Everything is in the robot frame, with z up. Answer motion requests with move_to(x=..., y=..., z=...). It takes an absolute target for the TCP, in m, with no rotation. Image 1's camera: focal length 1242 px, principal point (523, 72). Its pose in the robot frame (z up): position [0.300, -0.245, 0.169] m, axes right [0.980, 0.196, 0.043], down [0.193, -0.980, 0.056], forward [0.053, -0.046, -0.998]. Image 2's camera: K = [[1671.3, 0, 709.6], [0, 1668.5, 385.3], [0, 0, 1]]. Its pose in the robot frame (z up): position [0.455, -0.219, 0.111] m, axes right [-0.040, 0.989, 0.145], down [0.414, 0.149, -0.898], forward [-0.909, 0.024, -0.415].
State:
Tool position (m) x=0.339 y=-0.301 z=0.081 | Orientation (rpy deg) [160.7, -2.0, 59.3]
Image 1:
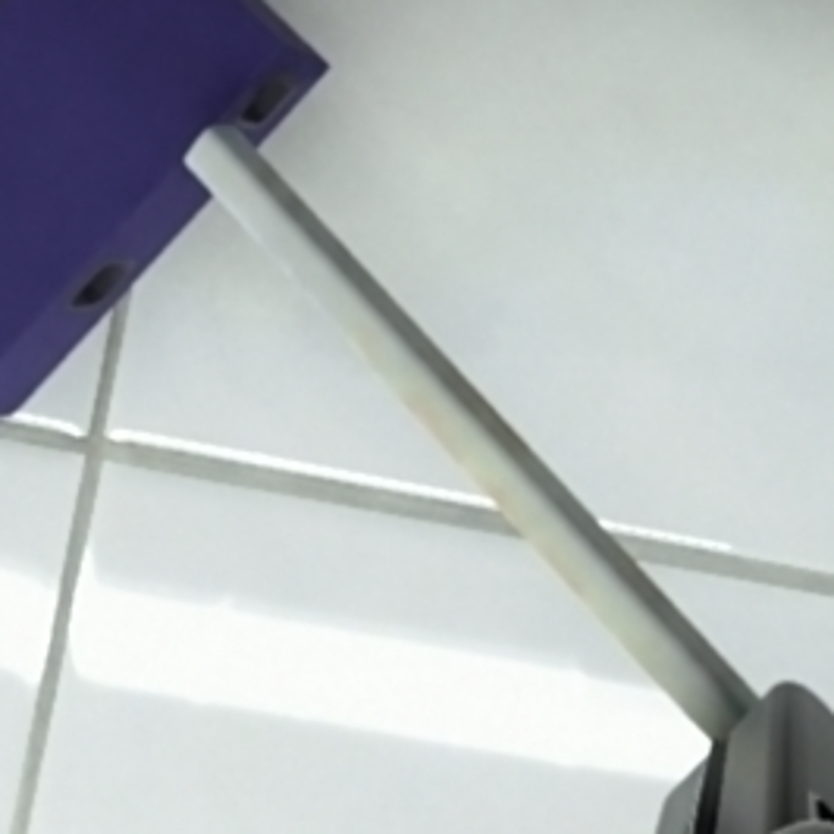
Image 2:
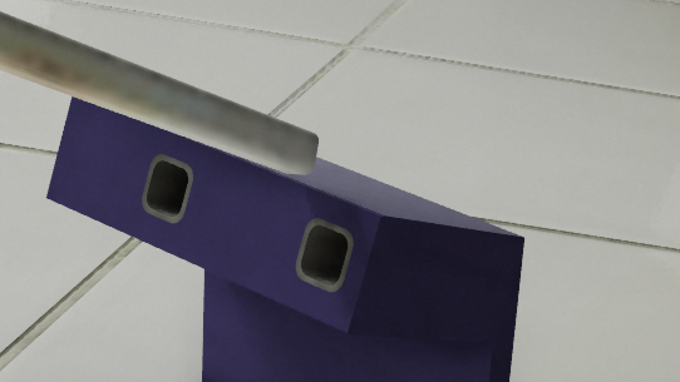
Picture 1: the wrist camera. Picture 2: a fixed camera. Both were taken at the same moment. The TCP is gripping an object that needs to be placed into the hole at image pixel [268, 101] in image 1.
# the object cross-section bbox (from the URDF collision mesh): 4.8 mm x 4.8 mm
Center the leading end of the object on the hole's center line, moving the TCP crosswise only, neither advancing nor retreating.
move_to(x=0.344, y=-0.298, z=0.071)
